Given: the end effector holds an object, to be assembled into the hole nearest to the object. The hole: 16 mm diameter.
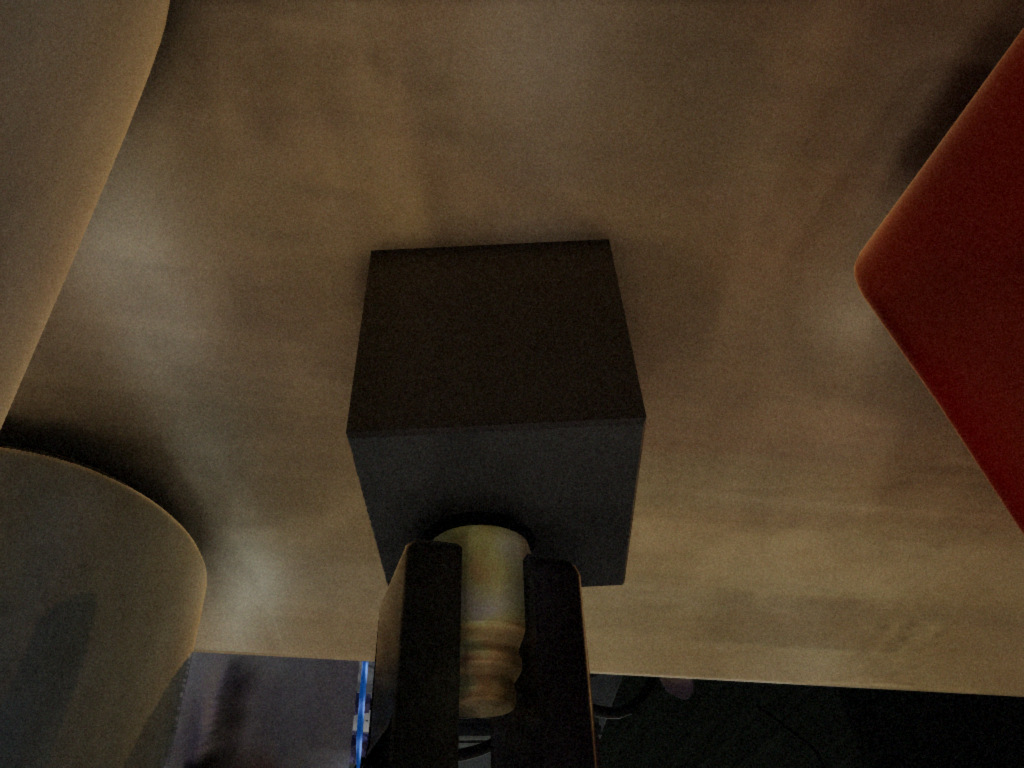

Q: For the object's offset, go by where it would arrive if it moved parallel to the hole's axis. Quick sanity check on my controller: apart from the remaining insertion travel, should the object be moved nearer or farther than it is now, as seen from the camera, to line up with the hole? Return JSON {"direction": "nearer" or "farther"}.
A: {"direction": "farther"}
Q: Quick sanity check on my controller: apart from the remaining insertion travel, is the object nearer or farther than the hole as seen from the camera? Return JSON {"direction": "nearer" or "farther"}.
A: {"direction": "nearer"}
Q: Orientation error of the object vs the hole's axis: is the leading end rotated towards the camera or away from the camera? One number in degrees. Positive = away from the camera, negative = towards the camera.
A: -8
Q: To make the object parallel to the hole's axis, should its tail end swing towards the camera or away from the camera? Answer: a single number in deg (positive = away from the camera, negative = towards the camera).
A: -8
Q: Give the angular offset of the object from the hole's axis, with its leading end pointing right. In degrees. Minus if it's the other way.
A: +1
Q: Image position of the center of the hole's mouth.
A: (477, 545)
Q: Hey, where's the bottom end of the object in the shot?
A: (479, 545)
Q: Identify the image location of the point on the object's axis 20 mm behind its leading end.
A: (479, 702)
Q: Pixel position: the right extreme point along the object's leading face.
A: (531, 545)
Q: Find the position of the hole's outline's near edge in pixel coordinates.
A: (477, 511)
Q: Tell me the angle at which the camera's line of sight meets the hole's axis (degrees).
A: 57°
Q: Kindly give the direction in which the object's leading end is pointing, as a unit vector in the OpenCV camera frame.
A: [-0.02, -0.80, 0.60]
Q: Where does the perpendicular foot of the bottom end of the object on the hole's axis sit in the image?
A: (477, 564)
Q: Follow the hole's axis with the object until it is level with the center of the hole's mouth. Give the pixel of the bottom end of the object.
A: (479, 526)
